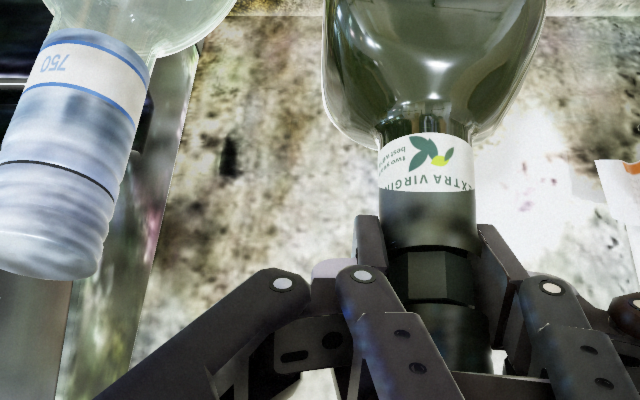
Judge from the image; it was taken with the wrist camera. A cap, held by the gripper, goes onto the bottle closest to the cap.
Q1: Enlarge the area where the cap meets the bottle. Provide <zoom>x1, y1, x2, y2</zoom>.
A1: <zoom>350, 210, 520, 380</zoom>
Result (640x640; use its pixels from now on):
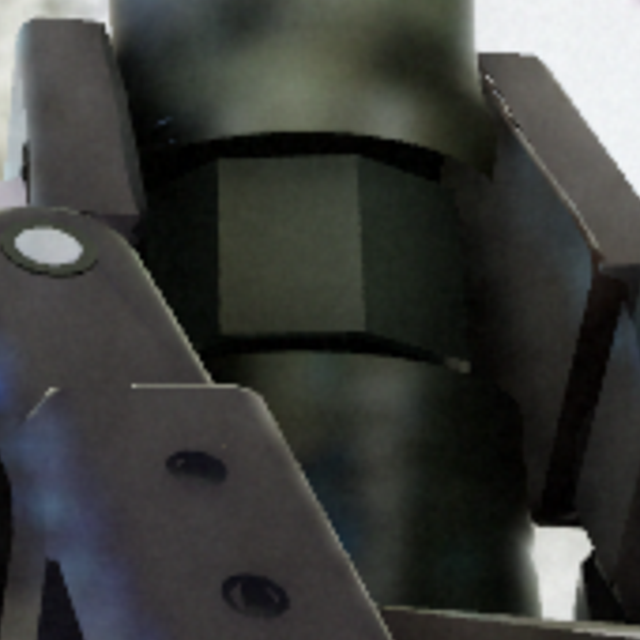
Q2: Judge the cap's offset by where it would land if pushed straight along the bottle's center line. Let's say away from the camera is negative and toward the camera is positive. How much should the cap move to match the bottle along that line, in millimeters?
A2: -3.1 mm
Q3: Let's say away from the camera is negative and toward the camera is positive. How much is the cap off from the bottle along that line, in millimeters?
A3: +3.1 mm
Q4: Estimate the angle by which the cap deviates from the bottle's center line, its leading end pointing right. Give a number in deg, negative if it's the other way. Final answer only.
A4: 0
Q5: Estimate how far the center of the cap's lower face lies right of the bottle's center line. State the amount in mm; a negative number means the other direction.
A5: -0.2
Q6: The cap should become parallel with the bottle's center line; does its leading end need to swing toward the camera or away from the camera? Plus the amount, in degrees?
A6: 0°
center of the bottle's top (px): (302, 385)
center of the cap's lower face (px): (301, 418)
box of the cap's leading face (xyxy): [86, 351, 523, 474]
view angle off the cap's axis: 74°
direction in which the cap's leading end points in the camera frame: [0.06, -0.88, 0.48]
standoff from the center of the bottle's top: 3.4 mm
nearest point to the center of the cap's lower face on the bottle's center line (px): (303, 430)
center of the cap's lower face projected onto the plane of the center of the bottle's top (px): (299, 372)
